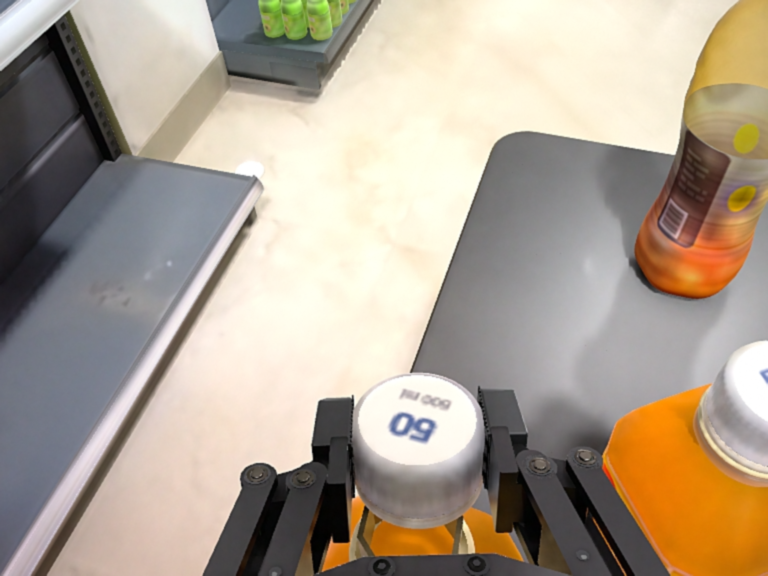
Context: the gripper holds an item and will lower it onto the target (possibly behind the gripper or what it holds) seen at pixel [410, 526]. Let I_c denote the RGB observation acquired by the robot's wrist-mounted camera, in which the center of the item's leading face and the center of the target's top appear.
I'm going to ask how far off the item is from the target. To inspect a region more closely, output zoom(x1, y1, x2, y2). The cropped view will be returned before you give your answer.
zoom(240, 246, 570, 576)
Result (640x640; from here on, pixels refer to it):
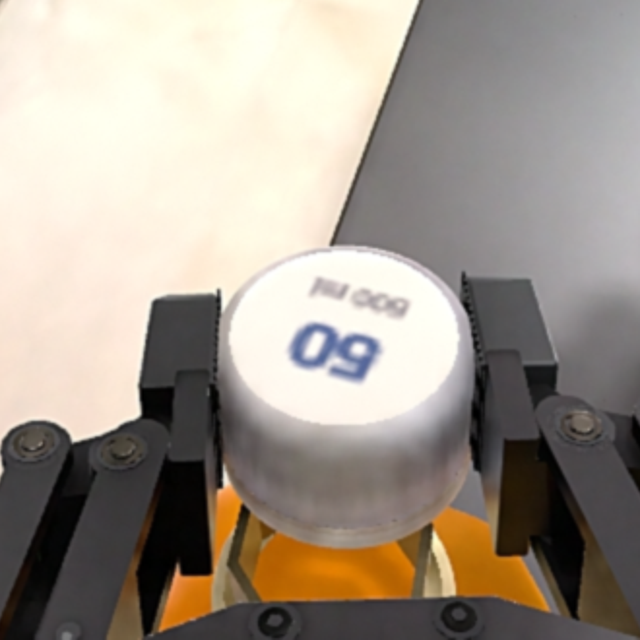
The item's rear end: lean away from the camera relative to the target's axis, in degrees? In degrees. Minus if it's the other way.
13
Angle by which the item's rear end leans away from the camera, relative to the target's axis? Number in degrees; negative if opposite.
13
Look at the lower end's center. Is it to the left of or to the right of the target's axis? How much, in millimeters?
2 mm right
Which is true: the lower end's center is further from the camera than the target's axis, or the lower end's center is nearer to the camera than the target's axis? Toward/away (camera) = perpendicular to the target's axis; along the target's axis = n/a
Further
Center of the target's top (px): (330, 544)
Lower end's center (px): (345, 439)
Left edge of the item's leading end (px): (221, 442)
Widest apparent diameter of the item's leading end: 249 px
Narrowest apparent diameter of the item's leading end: 205 px
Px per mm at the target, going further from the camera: 7.8
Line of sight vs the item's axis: 37 deg
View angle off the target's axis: 20 deg
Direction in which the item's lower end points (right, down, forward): [0.04, 0.79, 0.61]
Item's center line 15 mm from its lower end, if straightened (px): (344, 387)
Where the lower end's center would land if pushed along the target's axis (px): (346, 452)
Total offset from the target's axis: 12 mm
